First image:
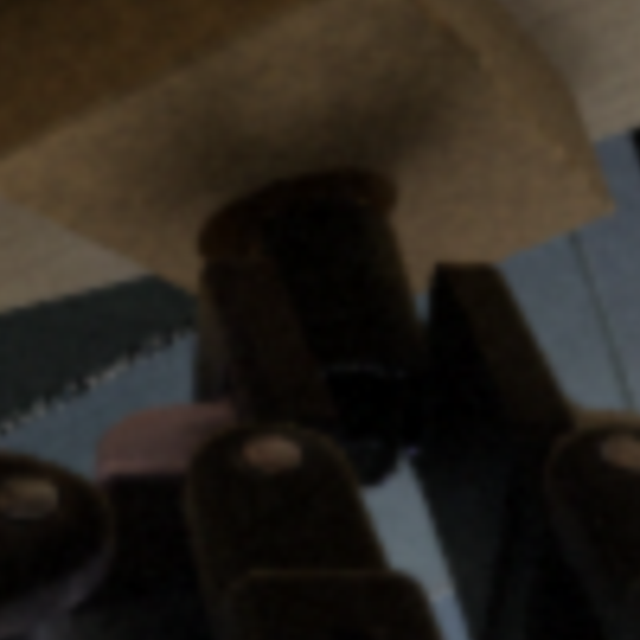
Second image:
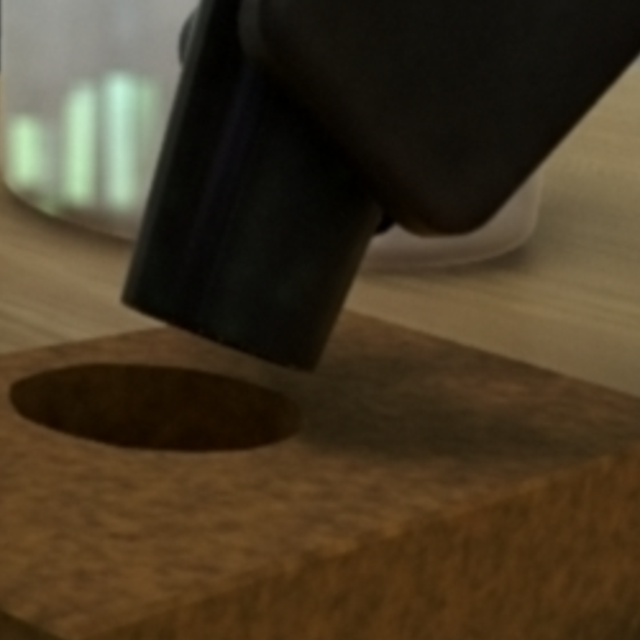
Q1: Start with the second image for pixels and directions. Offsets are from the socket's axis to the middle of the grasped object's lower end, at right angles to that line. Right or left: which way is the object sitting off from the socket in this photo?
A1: right
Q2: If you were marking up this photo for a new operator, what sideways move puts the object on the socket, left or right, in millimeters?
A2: Left, 4 mm
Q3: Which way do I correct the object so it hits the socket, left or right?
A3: left
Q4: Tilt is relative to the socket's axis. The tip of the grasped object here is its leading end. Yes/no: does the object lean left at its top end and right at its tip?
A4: no
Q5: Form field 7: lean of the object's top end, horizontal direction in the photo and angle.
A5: Right, 14.9°
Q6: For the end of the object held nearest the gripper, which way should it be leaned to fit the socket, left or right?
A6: left
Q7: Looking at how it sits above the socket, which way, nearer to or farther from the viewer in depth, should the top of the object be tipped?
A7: Toward the viewer
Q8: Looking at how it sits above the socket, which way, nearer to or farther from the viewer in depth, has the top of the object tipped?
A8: Away from the viewer
